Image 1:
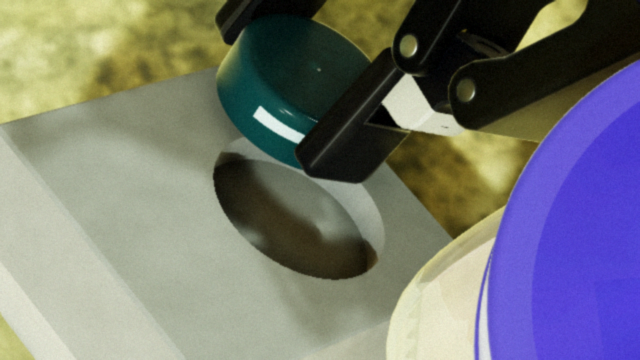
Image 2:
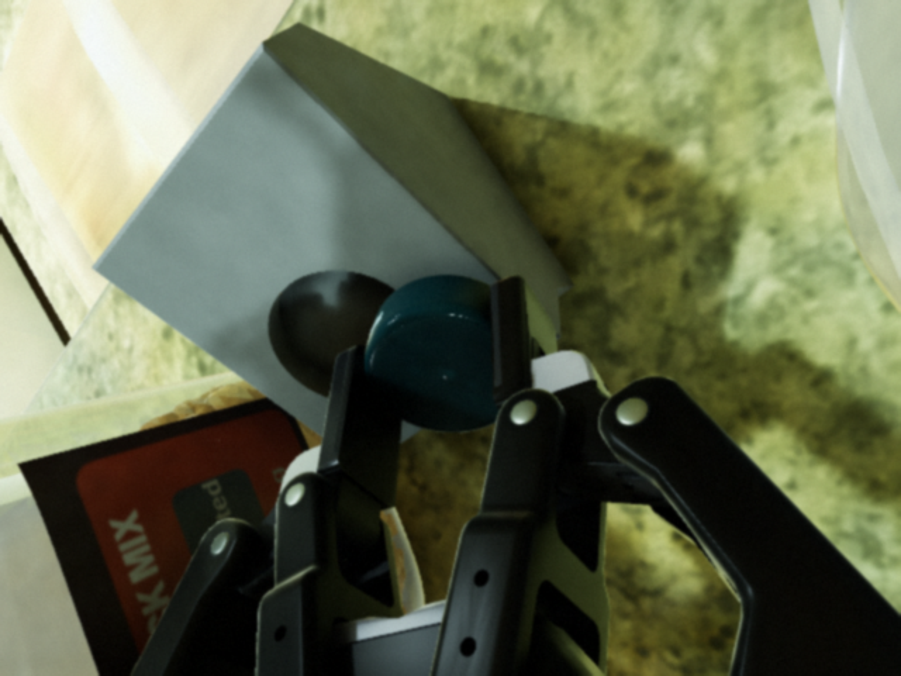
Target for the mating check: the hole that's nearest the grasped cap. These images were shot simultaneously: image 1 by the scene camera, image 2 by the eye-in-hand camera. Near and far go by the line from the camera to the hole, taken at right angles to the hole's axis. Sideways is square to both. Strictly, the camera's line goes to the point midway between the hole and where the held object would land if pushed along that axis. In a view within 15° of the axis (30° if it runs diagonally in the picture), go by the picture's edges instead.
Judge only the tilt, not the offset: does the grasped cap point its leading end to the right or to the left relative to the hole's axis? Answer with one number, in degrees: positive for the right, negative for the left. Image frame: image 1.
-1.3
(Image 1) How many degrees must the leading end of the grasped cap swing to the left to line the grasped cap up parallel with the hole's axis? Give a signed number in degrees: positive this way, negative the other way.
-1.3
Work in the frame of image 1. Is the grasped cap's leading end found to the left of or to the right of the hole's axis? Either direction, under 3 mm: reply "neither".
Left
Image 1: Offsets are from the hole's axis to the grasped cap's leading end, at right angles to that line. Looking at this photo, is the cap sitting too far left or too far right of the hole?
It's sitting too far left.
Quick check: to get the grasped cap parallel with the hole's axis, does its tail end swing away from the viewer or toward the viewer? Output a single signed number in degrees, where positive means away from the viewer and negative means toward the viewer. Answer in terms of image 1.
-1.0
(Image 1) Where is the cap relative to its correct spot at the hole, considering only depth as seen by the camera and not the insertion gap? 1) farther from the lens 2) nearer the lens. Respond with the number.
1
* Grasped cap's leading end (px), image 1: [290, 111]
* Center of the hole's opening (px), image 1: [300, 205]
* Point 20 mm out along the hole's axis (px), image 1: [339, 147]
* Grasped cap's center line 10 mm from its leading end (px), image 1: [310, 82]
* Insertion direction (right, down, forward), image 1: [-0.45, 0.66, 0.60]
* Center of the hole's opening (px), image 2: [348, 342]
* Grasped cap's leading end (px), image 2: [451, 340]
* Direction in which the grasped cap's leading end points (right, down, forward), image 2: [0.09, -0.60, 0.79]
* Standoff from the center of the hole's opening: 3.0 mm
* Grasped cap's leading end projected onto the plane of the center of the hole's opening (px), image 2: [452, 334]
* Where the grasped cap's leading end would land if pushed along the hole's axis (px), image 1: [285, 119]
